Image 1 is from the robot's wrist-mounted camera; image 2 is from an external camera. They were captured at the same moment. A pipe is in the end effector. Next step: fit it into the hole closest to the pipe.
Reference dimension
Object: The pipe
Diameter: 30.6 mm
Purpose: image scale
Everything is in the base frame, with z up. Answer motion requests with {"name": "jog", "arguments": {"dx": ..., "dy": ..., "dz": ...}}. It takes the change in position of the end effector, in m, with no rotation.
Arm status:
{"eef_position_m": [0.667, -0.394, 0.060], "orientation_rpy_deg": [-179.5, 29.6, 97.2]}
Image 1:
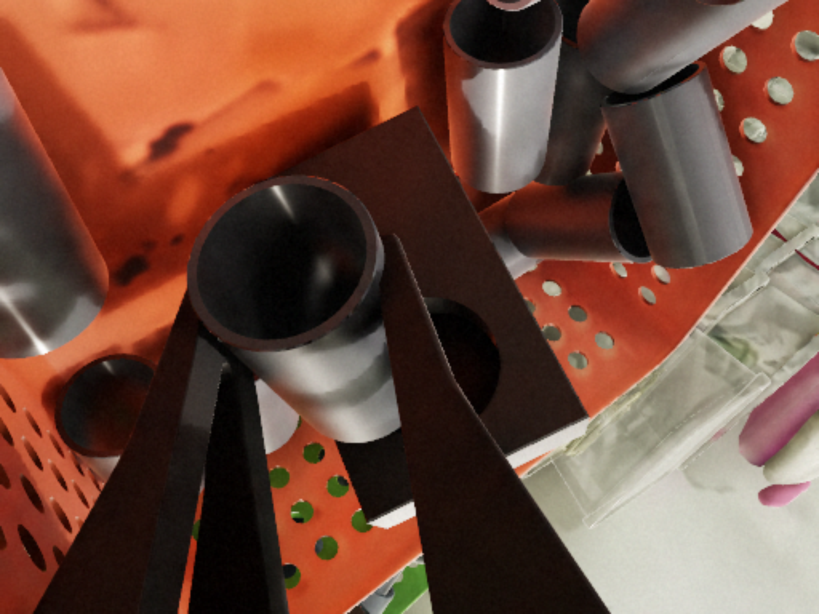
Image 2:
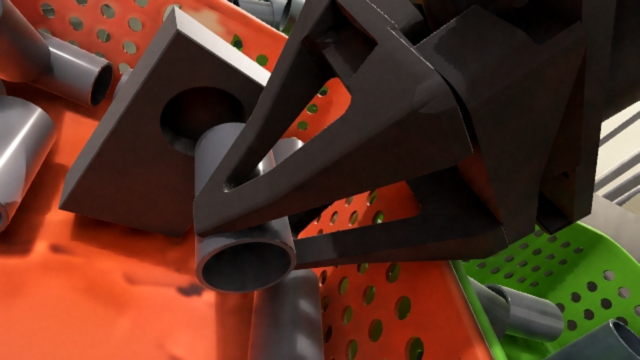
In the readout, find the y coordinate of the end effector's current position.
-0.394

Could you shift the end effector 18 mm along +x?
{"name": "jog", "arguments": {"dx": 0.018, "dy": 0.000, "dz": 0.000}}
